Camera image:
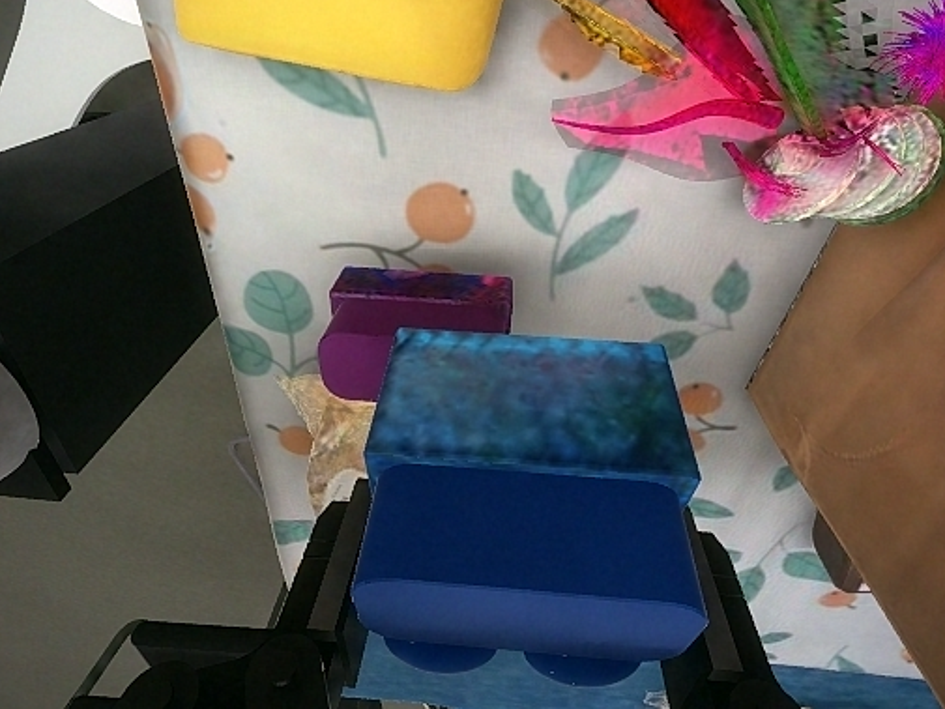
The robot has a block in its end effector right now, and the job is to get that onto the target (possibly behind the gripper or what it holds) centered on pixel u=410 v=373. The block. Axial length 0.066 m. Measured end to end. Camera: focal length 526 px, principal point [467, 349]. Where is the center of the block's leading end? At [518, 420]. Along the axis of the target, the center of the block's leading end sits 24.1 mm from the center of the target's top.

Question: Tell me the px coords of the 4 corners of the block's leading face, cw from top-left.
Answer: [395, 326], [666, 343], [611, 491], [411, 476]

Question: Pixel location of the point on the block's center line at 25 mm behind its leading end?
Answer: [517, 503]

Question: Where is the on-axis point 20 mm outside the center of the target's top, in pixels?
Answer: [398, 416]

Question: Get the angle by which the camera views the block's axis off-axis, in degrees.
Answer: 51

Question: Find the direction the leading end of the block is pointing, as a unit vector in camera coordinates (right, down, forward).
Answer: [0.08, -0.69, 0.72]

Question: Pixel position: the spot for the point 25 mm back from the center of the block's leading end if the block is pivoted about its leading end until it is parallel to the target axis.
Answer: [519, 494]

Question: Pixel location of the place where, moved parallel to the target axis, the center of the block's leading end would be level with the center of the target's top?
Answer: [518, 367]

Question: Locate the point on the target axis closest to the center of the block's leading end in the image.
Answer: [396, 426]

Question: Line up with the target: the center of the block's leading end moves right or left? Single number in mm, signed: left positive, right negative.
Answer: 33.3

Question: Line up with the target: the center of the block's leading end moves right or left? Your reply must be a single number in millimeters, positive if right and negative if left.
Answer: -33.3

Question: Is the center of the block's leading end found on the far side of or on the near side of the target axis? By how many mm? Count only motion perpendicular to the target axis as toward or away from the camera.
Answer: 8.1 mm to the near side

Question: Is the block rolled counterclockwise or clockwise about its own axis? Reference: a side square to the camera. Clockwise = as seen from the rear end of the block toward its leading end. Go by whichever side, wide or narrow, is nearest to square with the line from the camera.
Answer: Clockwise

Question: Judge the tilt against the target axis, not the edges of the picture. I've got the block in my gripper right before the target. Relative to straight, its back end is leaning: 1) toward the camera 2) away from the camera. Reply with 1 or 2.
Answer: 2

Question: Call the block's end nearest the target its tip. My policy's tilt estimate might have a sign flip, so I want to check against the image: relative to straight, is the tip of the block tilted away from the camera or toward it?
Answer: The tip is tilted toward the camera.

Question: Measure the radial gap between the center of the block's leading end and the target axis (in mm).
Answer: 34.2
